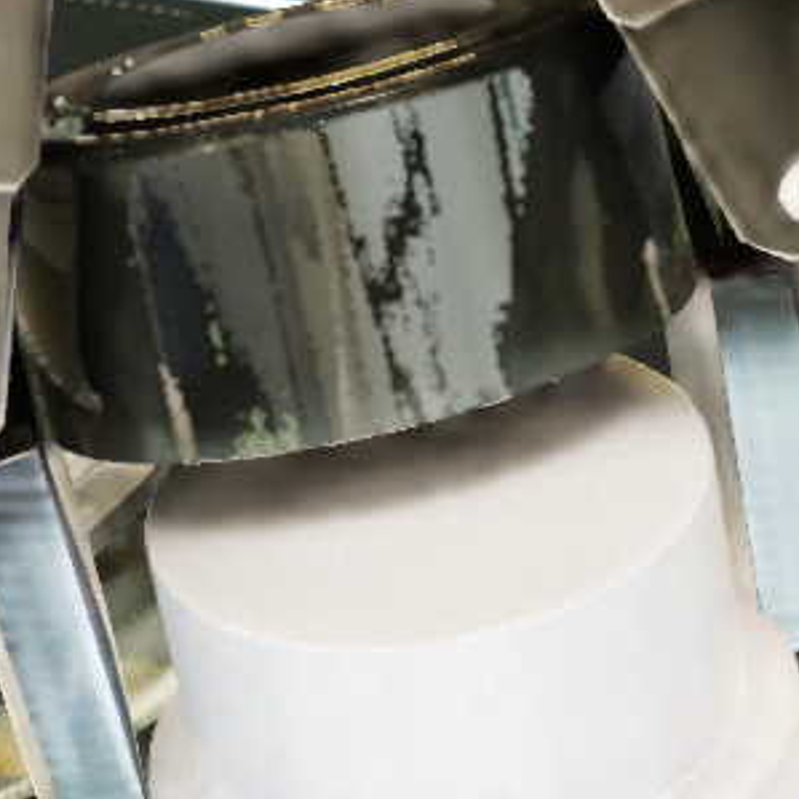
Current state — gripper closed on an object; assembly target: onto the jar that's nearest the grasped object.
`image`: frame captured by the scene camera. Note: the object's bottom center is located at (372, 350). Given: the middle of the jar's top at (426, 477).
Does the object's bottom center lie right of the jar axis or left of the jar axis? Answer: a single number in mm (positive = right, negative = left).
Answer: -1.8
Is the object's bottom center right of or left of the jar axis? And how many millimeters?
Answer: 1.8 mm left
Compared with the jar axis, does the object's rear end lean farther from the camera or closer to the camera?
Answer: Farther
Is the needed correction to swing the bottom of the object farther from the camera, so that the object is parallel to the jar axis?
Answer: Yes
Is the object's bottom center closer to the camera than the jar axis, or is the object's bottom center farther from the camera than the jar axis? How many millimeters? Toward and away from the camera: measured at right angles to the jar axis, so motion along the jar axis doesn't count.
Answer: 4.3 mm farther
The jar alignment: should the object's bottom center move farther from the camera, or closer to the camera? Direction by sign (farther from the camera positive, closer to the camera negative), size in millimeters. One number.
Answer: -4.3
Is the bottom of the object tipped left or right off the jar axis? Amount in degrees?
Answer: 2 degrees right
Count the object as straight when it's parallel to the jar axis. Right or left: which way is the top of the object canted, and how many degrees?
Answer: Left, 2 degrees
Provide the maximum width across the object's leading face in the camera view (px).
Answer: 667
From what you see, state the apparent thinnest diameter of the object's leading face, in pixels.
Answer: 156
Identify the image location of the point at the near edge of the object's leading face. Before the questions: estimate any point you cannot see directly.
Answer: (385, 435)
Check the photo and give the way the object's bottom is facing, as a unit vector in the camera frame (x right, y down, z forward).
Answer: [0.22, 0.95, 0.21]
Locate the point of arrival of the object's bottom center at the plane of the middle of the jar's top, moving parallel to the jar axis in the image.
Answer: (393, 450)
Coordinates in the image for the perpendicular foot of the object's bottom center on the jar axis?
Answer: (406, 376)
